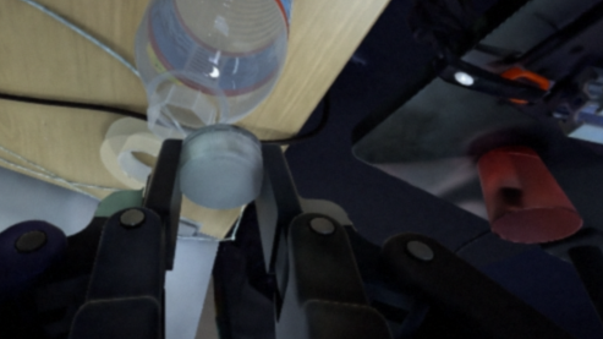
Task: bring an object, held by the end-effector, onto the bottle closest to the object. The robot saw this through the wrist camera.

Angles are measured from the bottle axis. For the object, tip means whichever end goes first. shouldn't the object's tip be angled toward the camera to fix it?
yes
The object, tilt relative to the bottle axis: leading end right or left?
Left
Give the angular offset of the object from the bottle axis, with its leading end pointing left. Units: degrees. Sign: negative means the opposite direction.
10
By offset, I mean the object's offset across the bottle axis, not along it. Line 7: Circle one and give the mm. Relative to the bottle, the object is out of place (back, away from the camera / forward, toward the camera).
Back, away from the camera, 2.3 mm
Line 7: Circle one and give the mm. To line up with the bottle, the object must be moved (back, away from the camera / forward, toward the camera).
Forward, toward the camera, 2.3 mm
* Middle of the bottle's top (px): (178, 127)
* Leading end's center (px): (221, 156)
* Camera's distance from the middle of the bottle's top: 11.3 cm
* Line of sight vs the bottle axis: 49°
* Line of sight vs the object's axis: 44°
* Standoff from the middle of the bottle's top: 4.2 mm
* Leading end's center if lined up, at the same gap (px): (174, 136)
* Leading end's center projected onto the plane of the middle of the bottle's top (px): (223, 147)
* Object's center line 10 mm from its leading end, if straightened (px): (214, 180)
